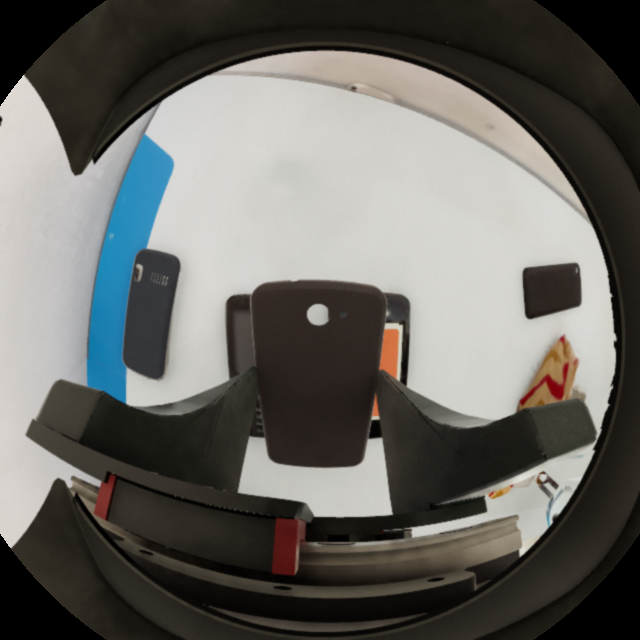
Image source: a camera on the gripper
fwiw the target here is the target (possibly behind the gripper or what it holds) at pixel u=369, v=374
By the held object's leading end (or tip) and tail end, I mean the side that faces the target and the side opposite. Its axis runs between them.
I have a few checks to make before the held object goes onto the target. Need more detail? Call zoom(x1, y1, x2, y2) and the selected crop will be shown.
zoom(140, 190, 480, 530)
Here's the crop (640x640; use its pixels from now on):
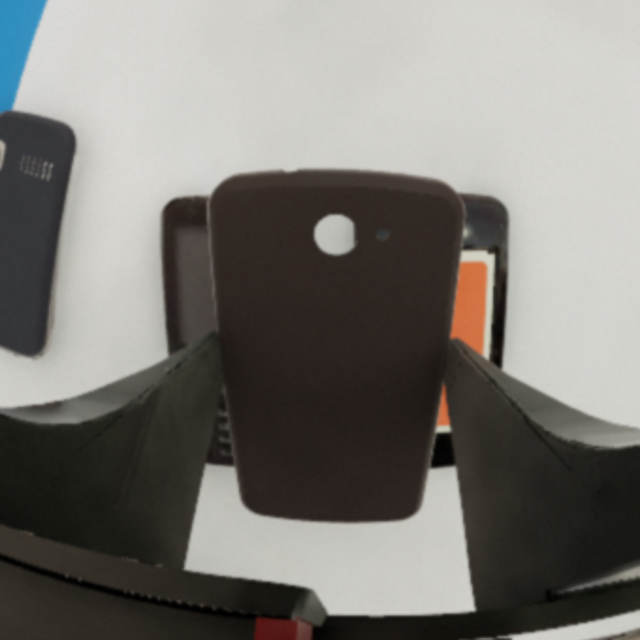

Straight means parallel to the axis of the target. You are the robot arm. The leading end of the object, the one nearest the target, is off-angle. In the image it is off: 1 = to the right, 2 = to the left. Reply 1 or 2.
1

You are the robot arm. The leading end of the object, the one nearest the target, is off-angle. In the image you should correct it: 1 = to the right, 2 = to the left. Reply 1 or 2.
2

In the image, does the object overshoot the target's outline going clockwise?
Yes.

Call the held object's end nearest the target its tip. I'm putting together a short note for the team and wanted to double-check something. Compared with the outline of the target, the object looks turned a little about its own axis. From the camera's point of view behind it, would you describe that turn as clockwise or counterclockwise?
Clockwise

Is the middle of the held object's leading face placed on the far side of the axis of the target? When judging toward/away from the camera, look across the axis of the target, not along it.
no

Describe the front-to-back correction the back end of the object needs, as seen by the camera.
Leaning toward the camera

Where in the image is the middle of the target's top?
(431, 347)

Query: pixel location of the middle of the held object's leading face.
(332, 380)

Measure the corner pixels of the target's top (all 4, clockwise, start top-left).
(368, 249), (496, 247), (484, 430), (368, 436)

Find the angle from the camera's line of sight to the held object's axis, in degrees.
36 degrees

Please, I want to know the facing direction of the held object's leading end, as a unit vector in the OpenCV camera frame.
[0.03, -0.35, 0.94]

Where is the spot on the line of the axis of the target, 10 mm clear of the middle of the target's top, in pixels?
(435, 355)

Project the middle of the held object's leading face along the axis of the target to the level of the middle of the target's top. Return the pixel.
(336, 325)
